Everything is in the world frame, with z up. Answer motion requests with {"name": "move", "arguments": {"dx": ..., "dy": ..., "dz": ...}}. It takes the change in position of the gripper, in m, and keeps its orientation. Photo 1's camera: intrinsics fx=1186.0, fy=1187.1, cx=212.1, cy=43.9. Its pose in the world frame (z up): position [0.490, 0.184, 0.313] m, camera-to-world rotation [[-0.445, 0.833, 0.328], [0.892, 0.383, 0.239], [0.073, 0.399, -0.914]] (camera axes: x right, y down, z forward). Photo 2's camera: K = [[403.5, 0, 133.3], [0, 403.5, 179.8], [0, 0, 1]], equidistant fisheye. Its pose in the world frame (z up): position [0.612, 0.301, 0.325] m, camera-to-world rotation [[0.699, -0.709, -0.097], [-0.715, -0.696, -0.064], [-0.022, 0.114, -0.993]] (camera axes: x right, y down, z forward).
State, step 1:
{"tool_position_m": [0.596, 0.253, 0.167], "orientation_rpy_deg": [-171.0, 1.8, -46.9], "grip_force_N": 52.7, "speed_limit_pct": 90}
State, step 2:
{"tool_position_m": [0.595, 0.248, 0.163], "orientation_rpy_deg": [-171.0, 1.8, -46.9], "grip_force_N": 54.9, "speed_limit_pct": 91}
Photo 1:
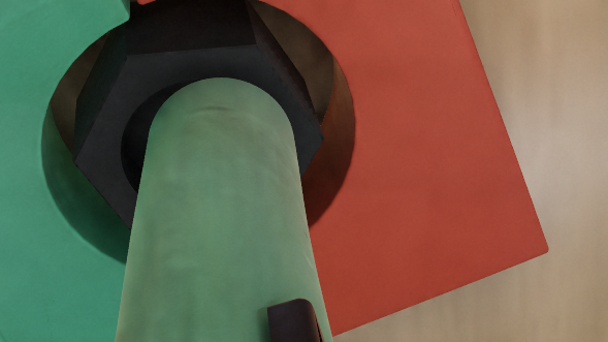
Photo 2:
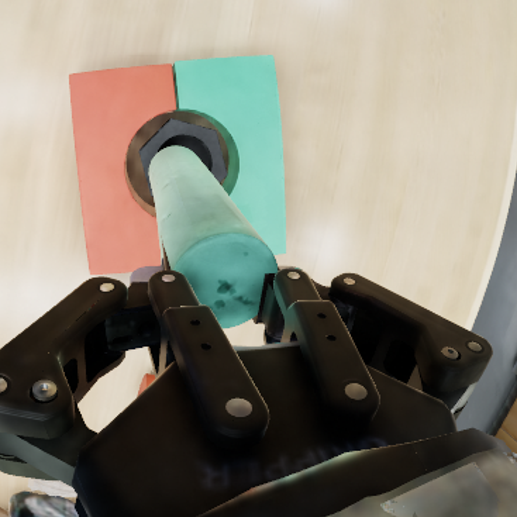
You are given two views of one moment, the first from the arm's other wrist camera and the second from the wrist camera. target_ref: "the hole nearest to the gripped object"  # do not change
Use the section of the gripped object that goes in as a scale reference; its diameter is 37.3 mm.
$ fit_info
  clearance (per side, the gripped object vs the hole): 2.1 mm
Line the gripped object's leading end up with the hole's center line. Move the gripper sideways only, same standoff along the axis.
{"name": "move", "arguments": {"dx": 0.009, "dy": -0.001, "dz": 0.000}}
